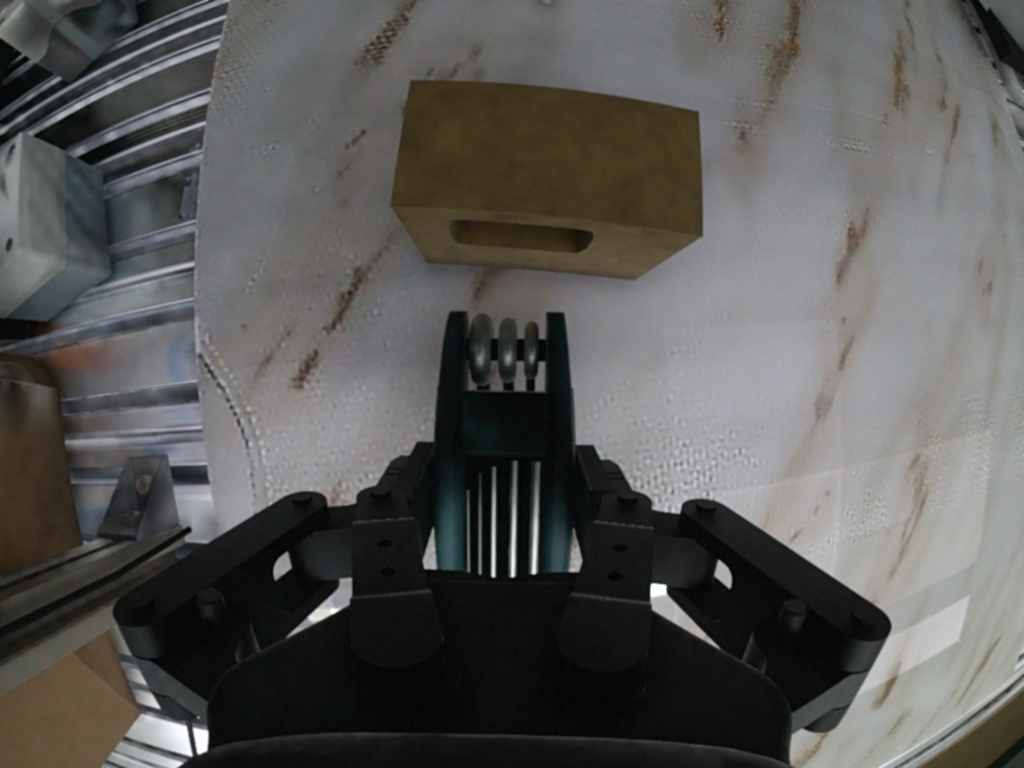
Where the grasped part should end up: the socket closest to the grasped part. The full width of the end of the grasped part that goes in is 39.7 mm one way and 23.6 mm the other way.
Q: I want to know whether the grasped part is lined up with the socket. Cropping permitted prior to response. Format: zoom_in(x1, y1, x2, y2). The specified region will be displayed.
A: zoom_in(260, 180, 770, 690)
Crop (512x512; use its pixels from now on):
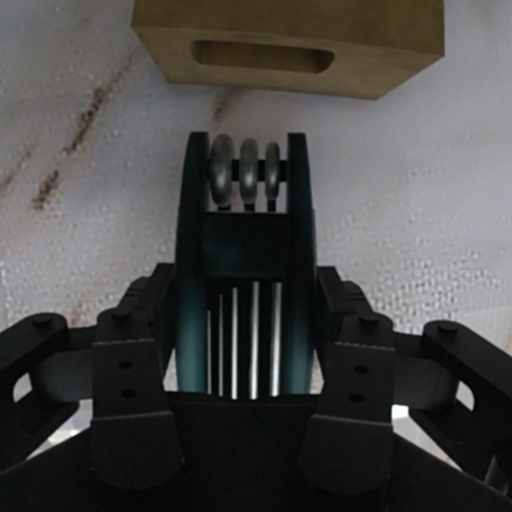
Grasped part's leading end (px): x=247, y=132
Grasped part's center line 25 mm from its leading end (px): x=246, y=216
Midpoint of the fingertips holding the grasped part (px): x=245, y=299
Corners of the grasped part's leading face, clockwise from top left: x=187, y=129, x=307, y=130, x=304, y=135, x=193, y=133
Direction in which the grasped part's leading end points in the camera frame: [0.02, -1.00, -0.03]
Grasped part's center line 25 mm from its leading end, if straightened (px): x=241, y=216
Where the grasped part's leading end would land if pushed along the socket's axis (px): x=254, y=48
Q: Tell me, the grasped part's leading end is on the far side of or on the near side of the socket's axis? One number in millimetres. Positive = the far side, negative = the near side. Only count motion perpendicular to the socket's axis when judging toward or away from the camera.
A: -9
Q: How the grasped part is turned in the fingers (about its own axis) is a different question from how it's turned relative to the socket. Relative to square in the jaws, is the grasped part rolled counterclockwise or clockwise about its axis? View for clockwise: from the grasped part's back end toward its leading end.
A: Counterclockwise
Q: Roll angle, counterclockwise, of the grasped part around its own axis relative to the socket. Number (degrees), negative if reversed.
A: 3
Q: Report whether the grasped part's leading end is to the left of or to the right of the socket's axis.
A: Left
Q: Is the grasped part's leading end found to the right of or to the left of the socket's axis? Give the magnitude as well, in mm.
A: Left, 2 mm
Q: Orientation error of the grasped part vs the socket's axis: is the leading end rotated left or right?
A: Left
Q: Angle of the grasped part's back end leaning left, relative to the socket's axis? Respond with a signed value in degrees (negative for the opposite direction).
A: -3
